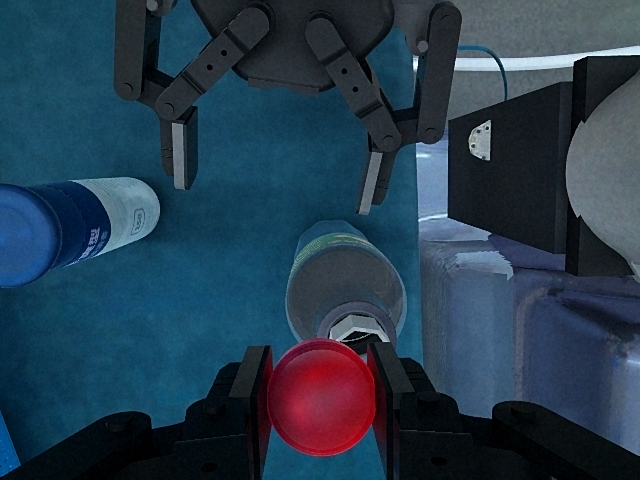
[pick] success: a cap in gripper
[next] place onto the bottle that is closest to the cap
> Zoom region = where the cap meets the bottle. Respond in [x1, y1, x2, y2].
[190, 250, 420, 480]
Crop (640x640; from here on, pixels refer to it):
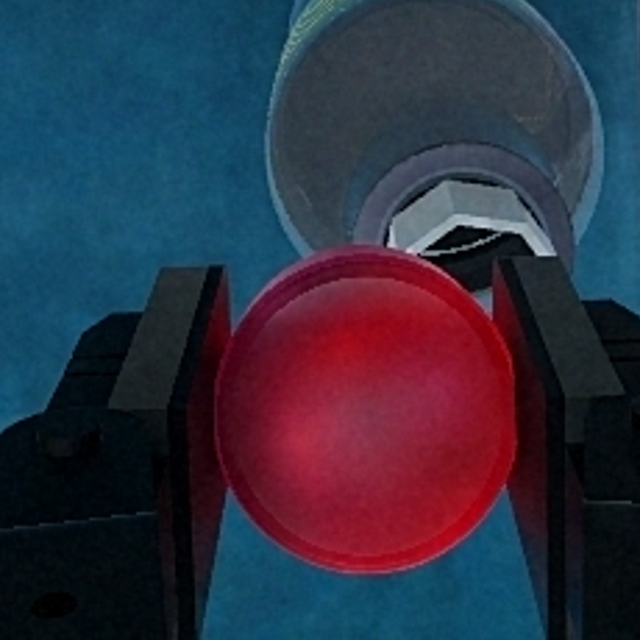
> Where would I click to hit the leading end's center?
(363, 384)
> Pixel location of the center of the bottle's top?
(477, 301)
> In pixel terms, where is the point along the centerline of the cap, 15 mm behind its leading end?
(366, 407)
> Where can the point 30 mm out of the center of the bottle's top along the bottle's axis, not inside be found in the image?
(505, 399)
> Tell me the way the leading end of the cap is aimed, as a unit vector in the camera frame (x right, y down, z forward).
[-0.02, 0.13, 0.99]
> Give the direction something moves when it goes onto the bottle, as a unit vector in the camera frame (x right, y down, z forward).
[-0.02, -0.14, 0.99]
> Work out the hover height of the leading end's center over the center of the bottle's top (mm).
33.2 mm
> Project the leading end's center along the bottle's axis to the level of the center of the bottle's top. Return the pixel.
(356, 278)
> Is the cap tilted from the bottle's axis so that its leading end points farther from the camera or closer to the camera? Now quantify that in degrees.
farther, 15 degrees
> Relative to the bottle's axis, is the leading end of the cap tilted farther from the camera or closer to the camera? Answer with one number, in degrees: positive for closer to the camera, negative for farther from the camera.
-15
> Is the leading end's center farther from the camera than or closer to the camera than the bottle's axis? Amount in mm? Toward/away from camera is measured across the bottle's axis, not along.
closer, 6.0 mm
